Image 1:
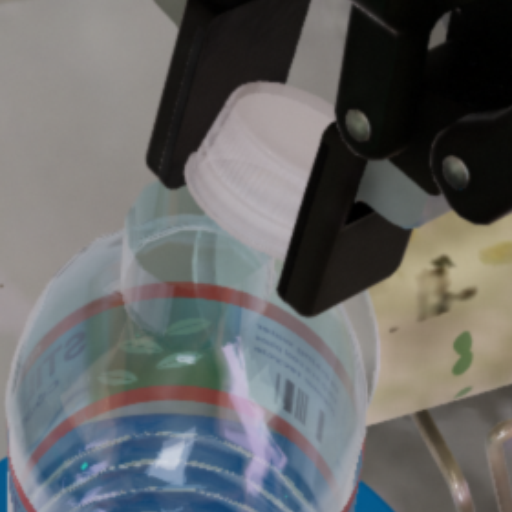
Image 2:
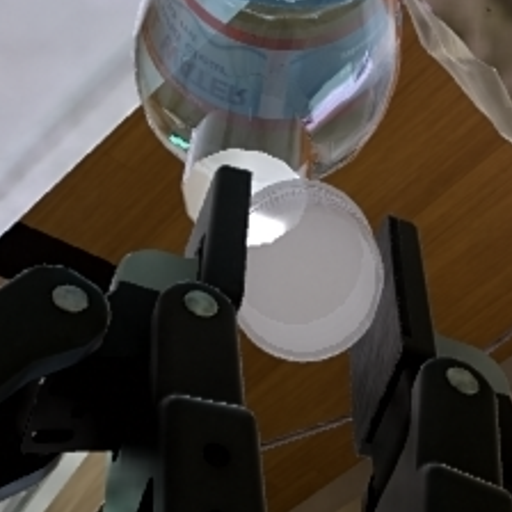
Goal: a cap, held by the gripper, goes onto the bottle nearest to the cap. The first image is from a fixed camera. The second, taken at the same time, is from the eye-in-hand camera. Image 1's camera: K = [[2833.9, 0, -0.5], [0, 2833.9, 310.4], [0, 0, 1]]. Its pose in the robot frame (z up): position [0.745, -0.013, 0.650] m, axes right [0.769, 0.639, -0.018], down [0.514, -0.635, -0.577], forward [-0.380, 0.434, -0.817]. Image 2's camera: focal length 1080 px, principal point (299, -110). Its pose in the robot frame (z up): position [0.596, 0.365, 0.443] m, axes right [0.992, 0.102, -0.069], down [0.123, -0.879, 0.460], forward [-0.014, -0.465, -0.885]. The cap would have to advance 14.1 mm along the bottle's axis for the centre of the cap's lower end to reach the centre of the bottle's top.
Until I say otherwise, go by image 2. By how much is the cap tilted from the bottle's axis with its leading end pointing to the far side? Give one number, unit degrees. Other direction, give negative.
+31
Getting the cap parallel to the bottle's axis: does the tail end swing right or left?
left
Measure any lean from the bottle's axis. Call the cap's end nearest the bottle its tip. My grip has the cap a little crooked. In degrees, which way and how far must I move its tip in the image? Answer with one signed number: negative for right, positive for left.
-7°
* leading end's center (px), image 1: (266, 207)
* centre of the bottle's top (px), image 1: (200, 228)
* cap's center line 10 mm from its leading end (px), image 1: (296, 156)
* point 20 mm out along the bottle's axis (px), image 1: (205, 150)
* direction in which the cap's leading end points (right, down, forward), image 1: [-0.40, 0.75, 0.52]
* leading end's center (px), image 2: (297, 257)
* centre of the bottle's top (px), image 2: (244, 198)
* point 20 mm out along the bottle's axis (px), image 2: (231, 278)
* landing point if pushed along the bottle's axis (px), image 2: (302, 202)
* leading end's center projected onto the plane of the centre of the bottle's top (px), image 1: (261, 260)
